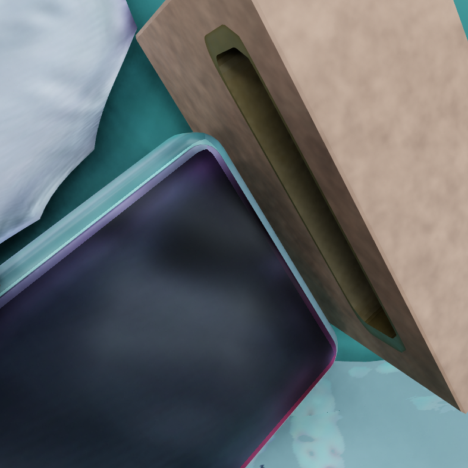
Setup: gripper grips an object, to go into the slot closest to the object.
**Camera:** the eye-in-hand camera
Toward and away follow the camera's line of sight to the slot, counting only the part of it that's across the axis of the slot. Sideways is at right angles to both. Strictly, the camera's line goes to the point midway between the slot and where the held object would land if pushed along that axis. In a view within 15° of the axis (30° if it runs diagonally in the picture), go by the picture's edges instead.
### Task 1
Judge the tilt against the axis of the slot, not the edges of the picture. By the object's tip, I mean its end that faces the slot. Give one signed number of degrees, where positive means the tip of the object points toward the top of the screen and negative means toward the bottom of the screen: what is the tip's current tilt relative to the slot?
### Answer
4
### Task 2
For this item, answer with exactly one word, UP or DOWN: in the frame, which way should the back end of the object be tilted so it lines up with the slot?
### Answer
UP
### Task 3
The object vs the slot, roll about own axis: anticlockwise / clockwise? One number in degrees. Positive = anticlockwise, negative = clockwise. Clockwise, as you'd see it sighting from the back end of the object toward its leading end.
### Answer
-1
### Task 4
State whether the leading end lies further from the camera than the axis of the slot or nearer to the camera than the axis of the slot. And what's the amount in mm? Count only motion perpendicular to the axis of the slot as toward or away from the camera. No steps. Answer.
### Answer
further, 16 mm
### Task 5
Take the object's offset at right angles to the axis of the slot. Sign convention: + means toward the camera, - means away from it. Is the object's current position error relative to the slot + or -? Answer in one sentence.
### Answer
The error is -.
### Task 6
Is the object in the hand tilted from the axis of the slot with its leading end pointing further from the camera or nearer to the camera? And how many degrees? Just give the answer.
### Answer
further, 4 degrees
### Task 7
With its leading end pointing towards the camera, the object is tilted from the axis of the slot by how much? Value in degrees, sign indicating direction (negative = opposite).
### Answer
-4
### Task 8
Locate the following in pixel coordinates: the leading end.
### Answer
[275, 244]
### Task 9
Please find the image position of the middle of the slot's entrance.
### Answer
[311, 208]
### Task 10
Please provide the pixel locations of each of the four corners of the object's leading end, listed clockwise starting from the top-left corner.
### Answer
[197, 132], [216, 130], [344, 343], [318, 328]
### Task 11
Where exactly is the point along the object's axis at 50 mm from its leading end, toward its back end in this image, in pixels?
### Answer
[120, 392]
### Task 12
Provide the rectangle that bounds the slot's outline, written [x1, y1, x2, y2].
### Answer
[211, 43, 402, 344]
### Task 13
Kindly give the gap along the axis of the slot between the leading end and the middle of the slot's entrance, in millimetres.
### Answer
7 mm
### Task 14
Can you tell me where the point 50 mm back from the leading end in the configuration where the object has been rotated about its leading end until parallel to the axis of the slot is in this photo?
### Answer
[114, 377]
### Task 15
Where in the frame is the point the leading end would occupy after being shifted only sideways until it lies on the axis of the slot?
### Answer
[288, 227]
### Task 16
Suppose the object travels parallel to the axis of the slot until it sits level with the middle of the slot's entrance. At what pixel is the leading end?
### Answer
[294, 227]
